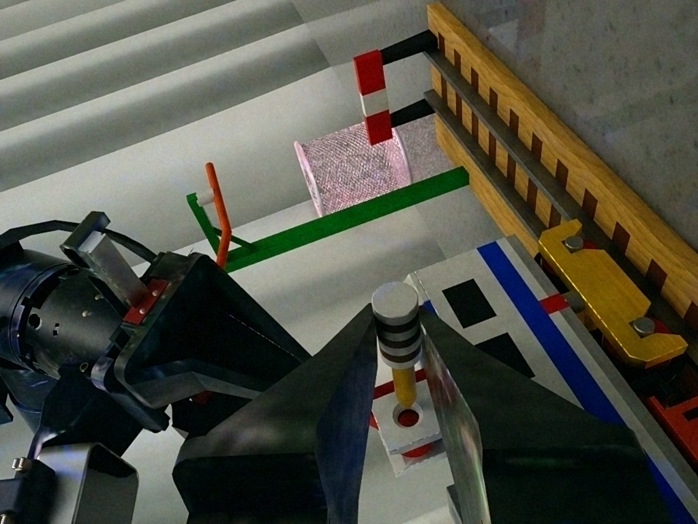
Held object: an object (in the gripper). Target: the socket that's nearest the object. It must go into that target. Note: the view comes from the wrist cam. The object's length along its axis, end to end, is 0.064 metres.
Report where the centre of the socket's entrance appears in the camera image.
(407, 414)
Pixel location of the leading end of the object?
(407, 405)
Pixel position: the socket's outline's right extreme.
(420, 412)
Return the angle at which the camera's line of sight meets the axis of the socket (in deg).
25.3 deg
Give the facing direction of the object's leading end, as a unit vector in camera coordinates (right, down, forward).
[0.13, 0.68, 0.72]
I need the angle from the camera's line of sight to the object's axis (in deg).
29.3 deg
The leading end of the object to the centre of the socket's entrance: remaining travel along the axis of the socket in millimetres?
2.6 mm
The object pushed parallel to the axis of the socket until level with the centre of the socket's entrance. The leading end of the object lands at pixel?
(408, 408)
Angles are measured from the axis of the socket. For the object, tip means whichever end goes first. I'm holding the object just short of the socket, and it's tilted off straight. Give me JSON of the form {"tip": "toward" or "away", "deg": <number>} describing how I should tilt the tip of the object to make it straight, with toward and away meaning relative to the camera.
{"tip": "away", "deg": 3.1}
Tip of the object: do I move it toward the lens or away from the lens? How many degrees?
Away from the lens, 3.1°
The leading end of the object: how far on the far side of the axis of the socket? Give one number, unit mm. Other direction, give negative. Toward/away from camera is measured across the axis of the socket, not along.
+2.6
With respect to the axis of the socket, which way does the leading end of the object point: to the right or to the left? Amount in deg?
Left, 1.2 deg
